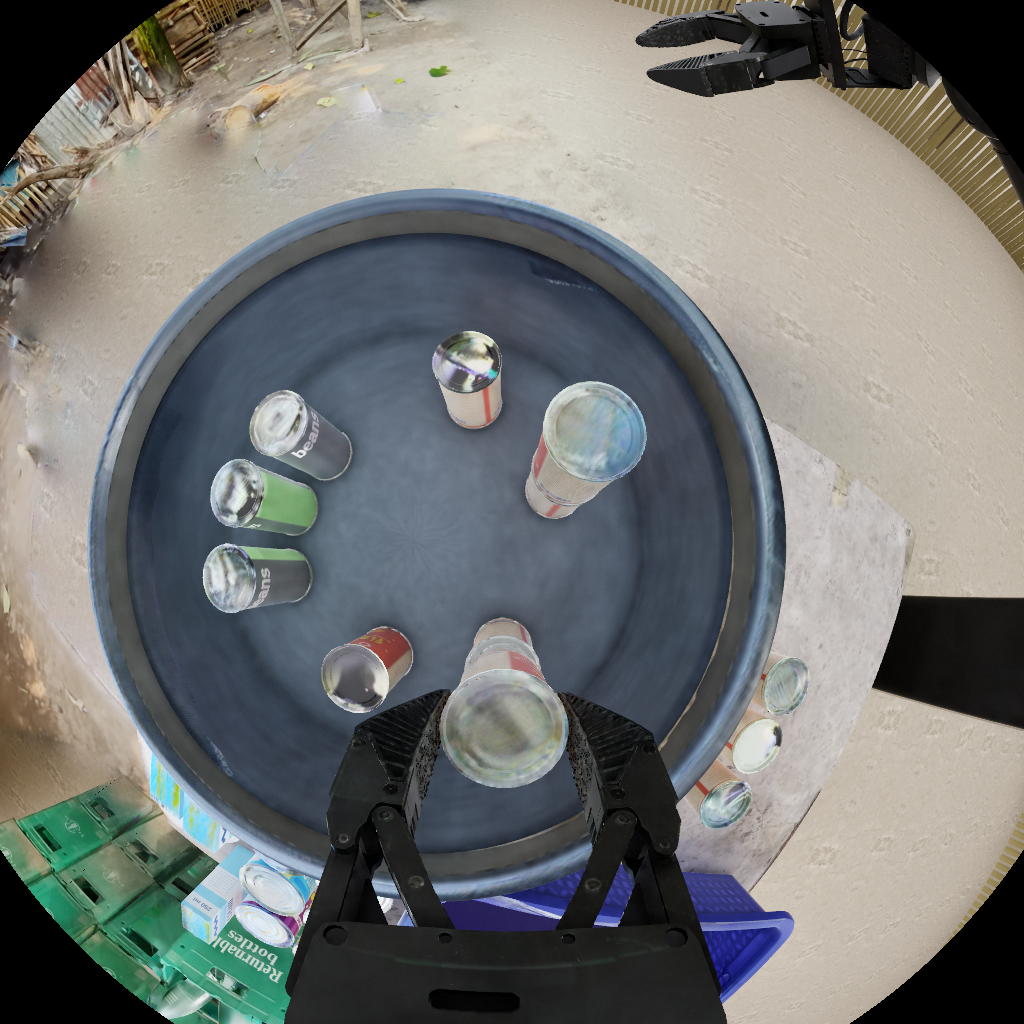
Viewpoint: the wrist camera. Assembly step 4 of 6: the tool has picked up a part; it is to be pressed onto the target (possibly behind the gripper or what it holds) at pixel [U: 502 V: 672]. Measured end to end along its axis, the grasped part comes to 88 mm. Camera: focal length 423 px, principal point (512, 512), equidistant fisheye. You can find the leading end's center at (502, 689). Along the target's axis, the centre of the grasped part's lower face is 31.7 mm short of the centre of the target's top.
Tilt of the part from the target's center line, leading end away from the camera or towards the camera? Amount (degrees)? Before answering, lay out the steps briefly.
If it were straight, the part would be seen about 18° from end-on
It's seen about 11° from end-on
Its back end leans 18 - 11 = 7° towards the camera, so its leading end points away from the camera
So: away, 7°
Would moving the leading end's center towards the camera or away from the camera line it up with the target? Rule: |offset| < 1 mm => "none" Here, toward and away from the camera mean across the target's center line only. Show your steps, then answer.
Leading end at (502, 689), target at (502, 672)
Gap along the axis ≈ 31.7 mm
Pushed straight on, it lands at (502, 675)
Its miss has a component of 3.4 px away from the camera
Scale that way ≈ 1.41 px/mm
Offset = 3.4 / 1.41 = 2.4 mm
So: towards
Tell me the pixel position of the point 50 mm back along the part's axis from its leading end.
(503, 709)
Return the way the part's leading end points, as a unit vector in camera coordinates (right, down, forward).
[-0.03, 0.22, 0.97]
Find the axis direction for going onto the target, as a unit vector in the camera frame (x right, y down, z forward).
[-0.02, 0.11, 0.99]
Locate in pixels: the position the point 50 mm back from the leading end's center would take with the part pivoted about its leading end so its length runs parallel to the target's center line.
(502, 719)
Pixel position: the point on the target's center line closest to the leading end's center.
(502, 685)
